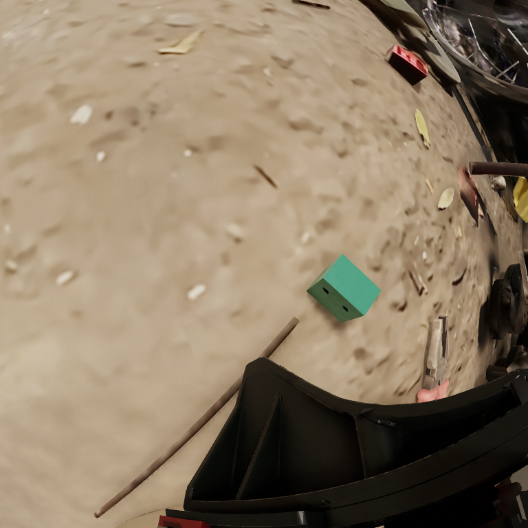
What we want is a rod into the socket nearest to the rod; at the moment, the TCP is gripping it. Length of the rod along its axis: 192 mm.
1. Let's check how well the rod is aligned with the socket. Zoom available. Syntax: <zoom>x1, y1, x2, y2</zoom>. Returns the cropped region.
<zoom>240, 260, 360, 380</zoom>
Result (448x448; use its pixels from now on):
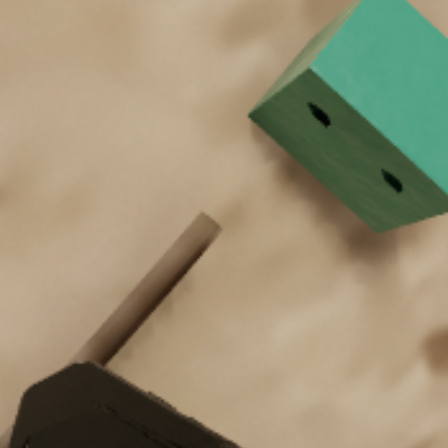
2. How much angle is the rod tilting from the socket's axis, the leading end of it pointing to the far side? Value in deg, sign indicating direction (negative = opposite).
-5
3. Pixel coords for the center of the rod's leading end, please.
(214, 222)
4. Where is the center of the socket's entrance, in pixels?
(319, 114)
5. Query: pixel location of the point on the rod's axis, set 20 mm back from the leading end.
(123, 327)
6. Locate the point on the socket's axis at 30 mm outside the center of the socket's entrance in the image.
(195, 263)
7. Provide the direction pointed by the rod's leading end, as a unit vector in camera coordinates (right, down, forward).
[0.66, -0.70, 0.25]
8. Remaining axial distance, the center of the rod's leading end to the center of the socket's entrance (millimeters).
23.6 mm
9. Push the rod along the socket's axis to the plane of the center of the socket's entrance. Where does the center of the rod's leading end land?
(310, 107)
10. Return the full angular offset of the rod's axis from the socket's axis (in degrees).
5 degrees
